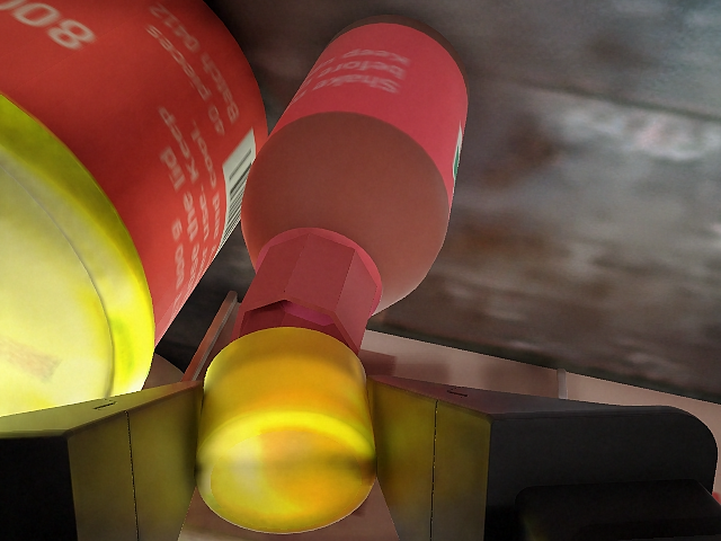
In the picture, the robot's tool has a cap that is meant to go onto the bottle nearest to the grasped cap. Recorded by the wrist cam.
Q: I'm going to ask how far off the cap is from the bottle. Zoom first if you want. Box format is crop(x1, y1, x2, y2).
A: crop(120, 211, 450, 541)
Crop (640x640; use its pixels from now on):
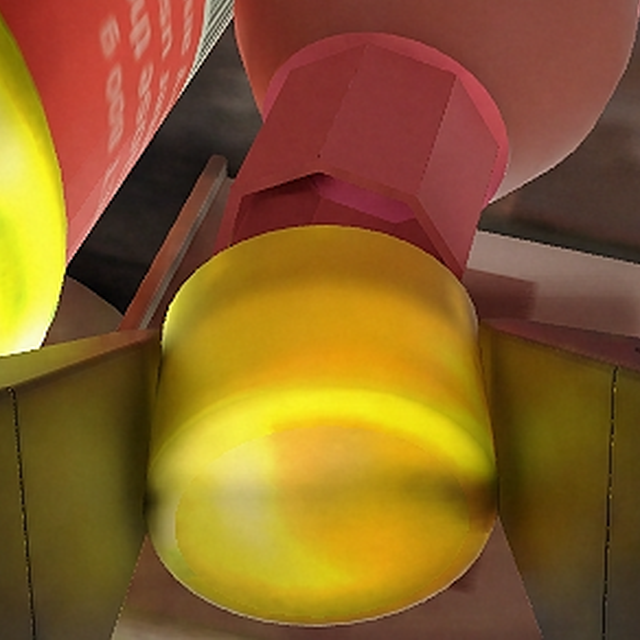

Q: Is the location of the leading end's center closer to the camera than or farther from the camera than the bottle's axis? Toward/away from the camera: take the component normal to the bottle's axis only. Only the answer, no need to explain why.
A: Farther

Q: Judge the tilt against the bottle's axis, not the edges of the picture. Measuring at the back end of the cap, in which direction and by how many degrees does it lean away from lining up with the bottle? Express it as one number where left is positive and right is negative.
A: -14°

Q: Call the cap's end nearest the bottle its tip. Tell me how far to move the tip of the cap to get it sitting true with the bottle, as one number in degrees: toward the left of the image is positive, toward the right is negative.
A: -14°

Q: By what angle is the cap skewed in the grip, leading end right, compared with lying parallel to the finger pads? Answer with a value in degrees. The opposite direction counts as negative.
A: 0

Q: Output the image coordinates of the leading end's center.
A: (322, 332)

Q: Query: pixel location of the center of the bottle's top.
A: (335, 265)

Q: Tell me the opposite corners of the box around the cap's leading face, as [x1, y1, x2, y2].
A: [170, 217, 472, 435]

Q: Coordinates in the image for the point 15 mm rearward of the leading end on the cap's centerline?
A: (323, 436)

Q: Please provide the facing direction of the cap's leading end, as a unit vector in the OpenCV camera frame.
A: [-0.08, -0.58, 0.81]

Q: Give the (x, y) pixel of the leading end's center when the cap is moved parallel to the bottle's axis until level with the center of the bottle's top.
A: (334, 301)
